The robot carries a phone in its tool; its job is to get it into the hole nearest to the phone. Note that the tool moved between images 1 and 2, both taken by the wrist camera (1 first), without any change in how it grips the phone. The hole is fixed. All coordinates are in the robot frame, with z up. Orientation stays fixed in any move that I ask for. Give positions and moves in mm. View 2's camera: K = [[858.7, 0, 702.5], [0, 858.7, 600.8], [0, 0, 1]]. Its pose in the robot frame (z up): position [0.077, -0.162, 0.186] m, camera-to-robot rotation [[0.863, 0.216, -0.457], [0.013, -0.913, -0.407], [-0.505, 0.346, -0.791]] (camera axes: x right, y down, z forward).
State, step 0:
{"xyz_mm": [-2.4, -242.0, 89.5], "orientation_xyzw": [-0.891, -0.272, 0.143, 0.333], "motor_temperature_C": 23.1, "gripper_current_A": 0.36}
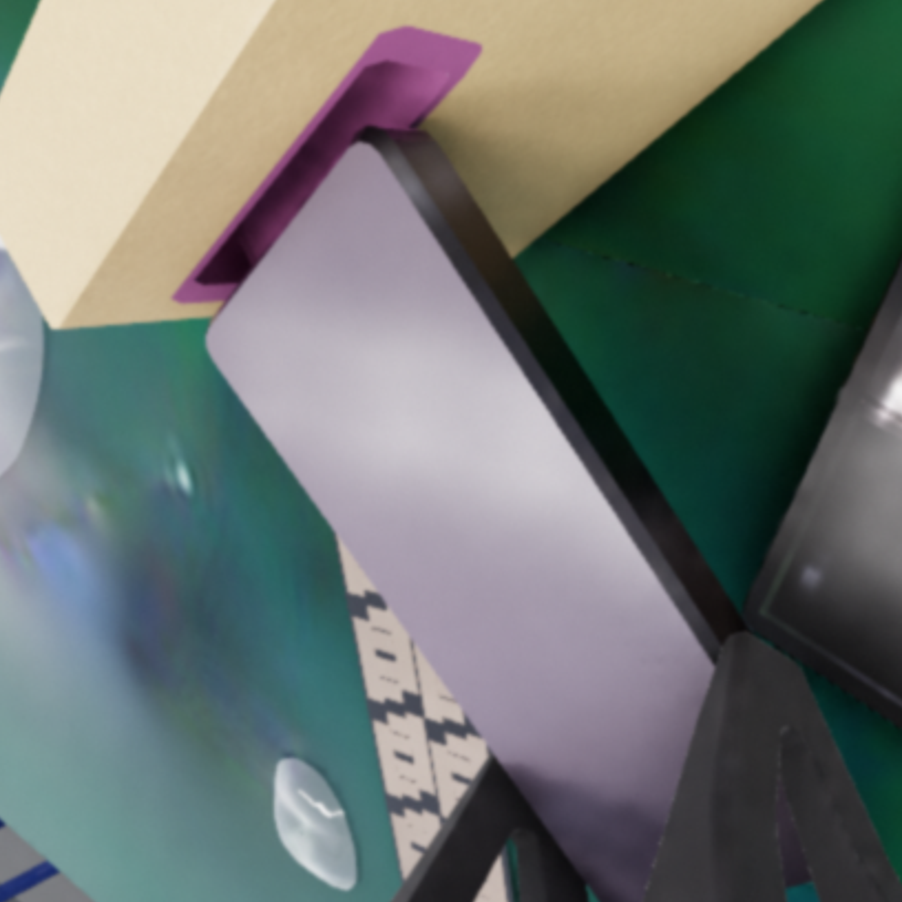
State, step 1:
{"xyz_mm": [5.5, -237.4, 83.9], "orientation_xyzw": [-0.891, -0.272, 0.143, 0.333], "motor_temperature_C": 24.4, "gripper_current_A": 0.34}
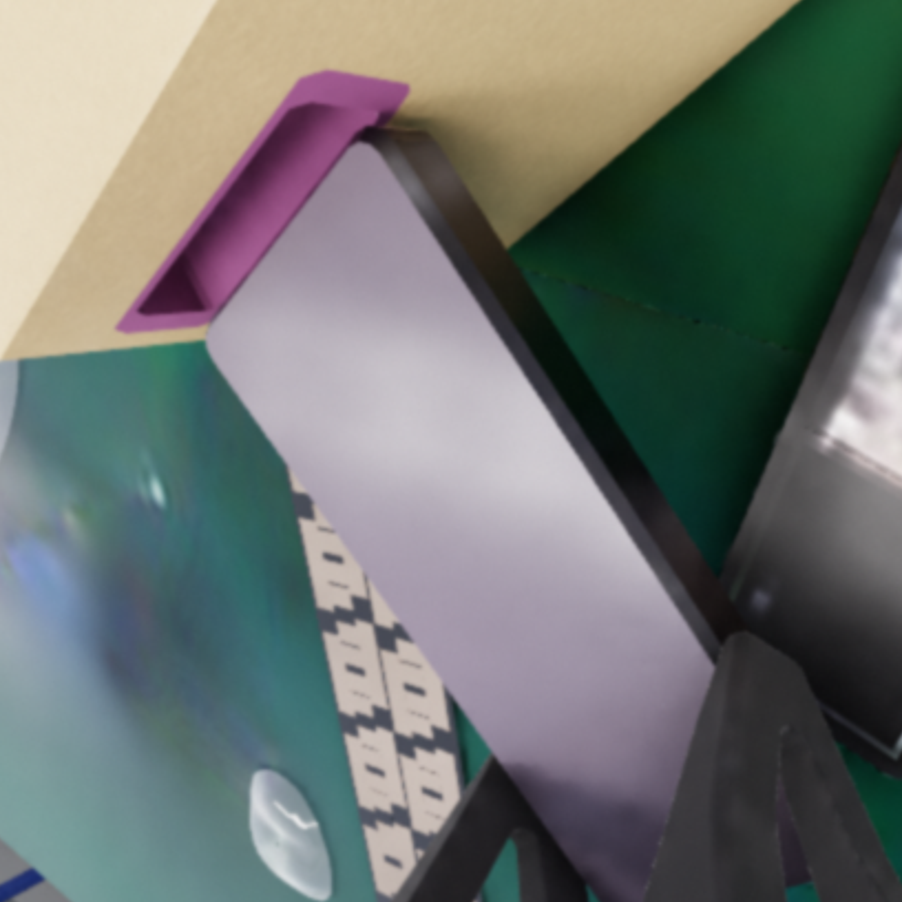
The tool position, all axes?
[5.5, -237.4, 83.9]

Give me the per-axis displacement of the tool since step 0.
[7.9, 4.6, -5.6]

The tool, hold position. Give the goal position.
[5.5, -237.4, 83.9]
